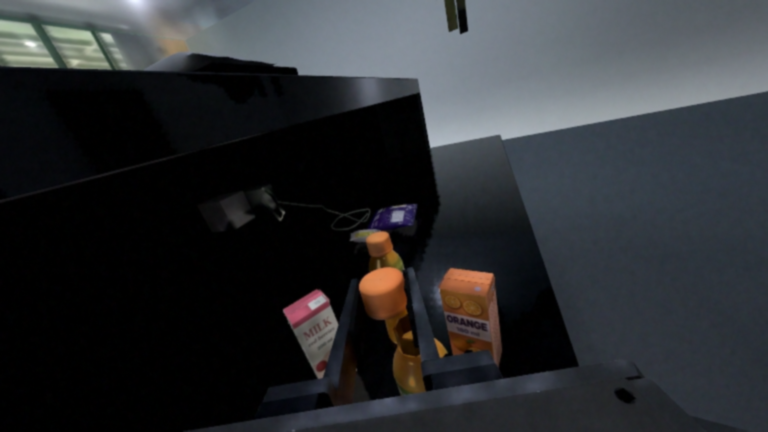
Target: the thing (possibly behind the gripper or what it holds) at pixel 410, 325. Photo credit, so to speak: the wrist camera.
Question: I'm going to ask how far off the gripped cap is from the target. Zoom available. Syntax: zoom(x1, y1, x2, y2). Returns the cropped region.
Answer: zoom(340, 250, 450, 360)
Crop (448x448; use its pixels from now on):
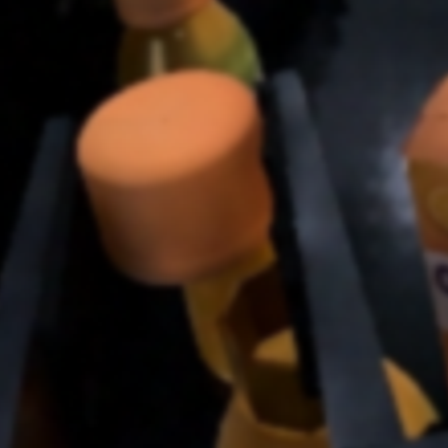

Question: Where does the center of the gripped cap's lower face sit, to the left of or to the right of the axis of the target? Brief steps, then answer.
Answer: Lower end at (194, 216), target at (286, 308)
Gap along the axis ≈ 25.8 mm
Pushed straight on, it lands at (229, 329)
Its miss has a component of 60.3 px to the left
Scale that way ≈ 5.72 px/mm
Offset = 60.3 / 5.72 = 10.5 mm
Answer: Left

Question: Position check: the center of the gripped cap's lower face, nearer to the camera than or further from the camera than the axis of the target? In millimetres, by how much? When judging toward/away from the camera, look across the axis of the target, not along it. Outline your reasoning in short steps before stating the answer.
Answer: Lower end at (194, 216), target at (286, 308)
Gap along the axis ≈ 25.8 mm
Pushed straight on, it lands at (229, 329)
Its miss has a component of 3.5 px nearer to the camera
Scale that way ≈ 4.43 px/mm
Offset = 3.5 / 4.43 = 0.8 mm
Answer: Nearer, 0.8 mm
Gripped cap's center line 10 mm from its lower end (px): (179, 166)
